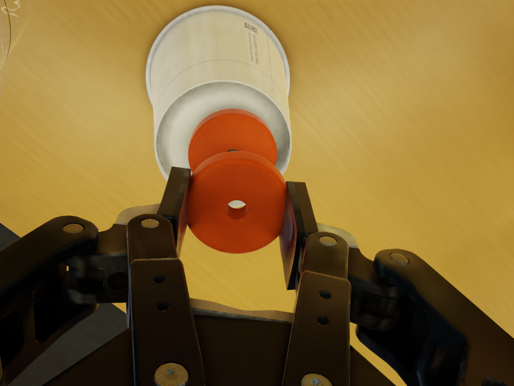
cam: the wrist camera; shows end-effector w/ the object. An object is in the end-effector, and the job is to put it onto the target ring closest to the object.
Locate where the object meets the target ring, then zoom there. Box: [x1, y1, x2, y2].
[120, 70, 340, 290]
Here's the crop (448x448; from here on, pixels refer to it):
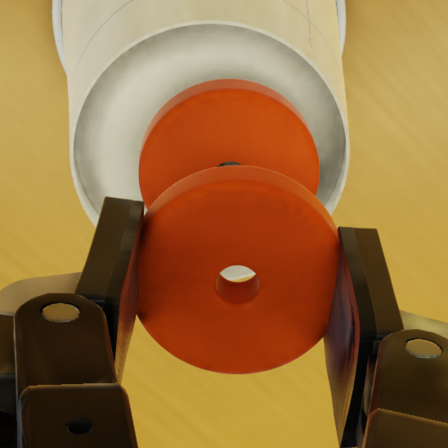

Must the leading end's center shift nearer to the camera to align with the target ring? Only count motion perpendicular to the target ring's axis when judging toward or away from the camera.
Yes

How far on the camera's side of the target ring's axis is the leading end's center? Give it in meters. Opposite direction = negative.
-0.002

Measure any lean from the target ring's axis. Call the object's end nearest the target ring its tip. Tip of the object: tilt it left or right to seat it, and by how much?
Left by 3.3°

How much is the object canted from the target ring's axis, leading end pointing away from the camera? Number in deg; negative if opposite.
1.1

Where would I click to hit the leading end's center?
(237, 259)

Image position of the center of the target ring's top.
(230, 179)

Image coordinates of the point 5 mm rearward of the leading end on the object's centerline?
(237, 272)

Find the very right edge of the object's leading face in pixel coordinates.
(341, 250)

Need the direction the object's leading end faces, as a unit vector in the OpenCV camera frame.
[-0.03, -0.45, 0.89]

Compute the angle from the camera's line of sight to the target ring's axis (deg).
23.5 deg

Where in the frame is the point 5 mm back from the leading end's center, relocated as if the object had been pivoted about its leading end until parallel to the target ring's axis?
(239, 272)

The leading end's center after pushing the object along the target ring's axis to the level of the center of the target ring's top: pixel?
(230, 187)
